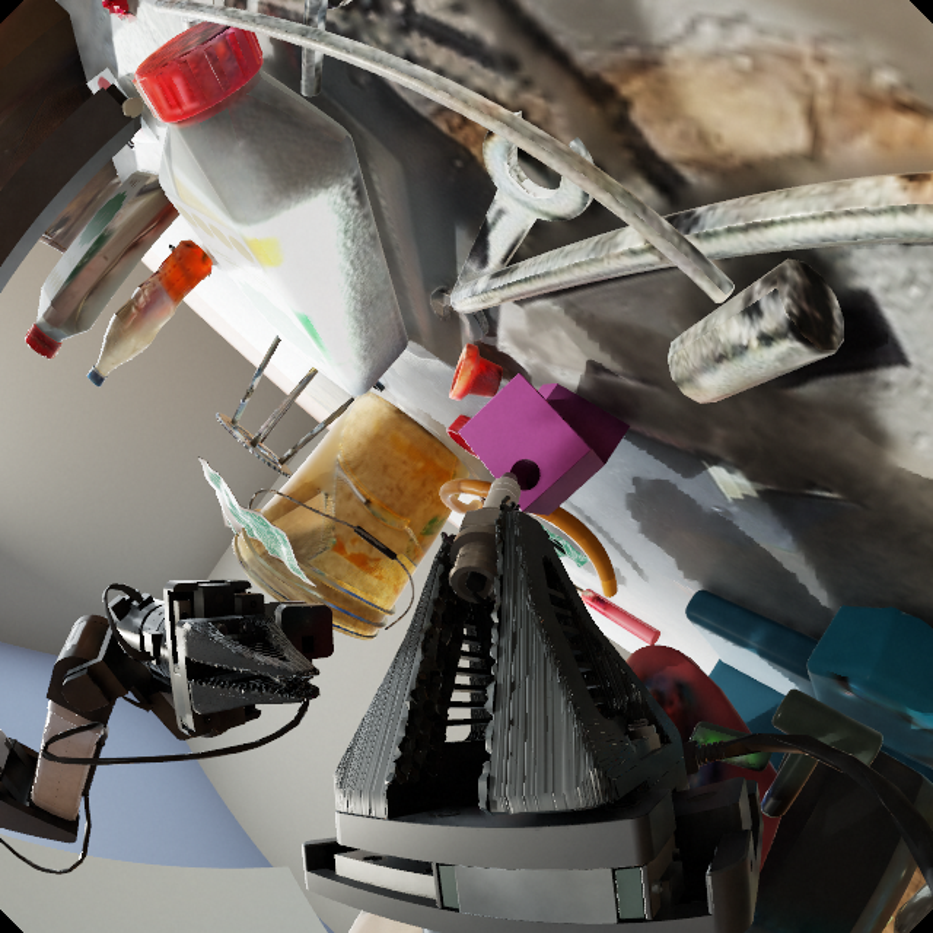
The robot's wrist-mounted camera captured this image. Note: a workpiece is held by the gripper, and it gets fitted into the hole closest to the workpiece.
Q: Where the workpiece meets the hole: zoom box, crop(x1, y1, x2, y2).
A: crop(440, 380, 630, 570)
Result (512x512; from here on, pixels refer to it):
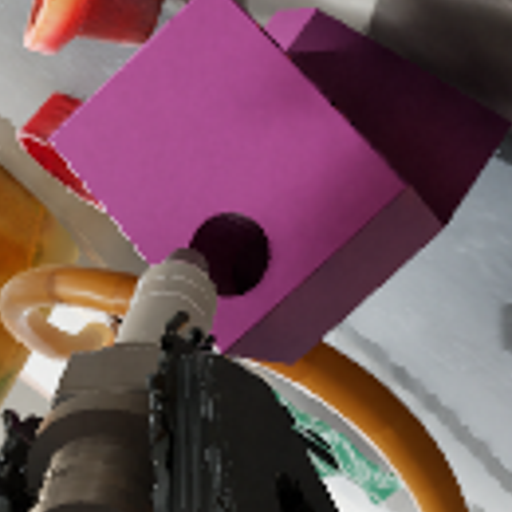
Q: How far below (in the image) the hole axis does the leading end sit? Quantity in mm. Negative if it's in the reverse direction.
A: +3.4
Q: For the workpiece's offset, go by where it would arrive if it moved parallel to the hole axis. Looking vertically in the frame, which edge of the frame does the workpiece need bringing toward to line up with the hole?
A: The top edge
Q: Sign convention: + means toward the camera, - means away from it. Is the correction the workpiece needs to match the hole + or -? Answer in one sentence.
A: The correction is +.
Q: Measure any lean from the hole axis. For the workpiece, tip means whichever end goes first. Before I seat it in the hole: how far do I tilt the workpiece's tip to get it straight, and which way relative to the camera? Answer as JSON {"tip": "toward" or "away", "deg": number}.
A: {"tip": "toward", "deg": 21.8}
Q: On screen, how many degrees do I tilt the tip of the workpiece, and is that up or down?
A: 28.8°, down
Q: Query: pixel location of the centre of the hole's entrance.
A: (228, 254)
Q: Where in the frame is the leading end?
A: (186, 265)
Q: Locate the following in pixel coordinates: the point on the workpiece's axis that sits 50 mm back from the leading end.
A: (109, 506)
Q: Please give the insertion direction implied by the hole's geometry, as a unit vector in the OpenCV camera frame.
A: [0.41, 0.14, 0.90]
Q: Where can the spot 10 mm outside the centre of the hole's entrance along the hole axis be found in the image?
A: (206, 245)
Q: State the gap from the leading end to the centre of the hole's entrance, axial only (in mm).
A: 10.7 mm
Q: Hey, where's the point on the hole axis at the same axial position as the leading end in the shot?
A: (204, 244)
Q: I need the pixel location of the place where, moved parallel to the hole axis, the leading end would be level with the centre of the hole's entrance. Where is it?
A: (211, 273)
